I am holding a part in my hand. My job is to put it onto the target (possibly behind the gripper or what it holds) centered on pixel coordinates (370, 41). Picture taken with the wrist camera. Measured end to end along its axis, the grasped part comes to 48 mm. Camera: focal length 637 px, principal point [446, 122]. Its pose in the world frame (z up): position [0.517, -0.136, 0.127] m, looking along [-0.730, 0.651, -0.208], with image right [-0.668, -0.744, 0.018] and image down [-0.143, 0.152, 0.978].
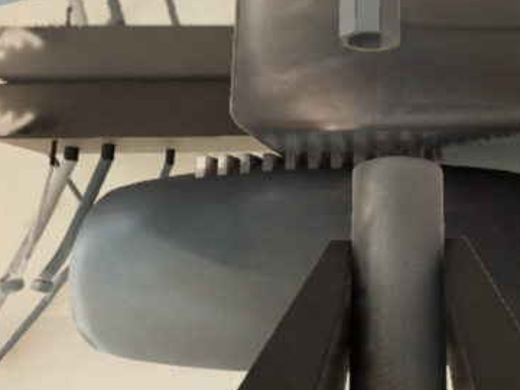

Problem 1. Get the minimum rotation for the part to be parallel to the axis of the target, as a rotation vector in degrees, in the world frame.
[-9, -9, 0]

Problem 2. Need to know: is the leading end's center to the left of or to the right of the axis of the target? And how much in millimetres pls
right, 5.6 mm

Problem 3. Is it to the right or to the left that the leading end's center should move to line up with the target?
left

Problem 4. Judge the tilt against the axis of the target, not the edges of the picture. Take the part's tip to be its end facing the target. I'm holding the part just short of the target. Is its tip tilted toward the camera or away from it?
Away from the camera.

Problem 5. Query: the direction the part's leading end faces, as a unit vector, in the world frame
[-0.15, 0.16, -0.98]

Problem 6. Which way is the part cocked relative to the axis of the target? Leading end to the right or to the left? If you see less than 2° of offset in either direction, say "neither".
neither
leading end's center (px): [398, 172]
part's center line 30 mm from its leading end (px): [398, 336]
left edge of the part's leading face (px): [353, 172]
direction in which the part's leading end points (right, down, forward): [-0.03, -0.91, 0.42]
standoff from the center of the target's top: 27.4 mm
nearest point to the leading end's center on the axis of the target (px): [369, 174]
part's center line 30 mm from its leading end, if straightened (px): [398, 336]
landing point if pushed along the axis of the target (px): [397, 37]
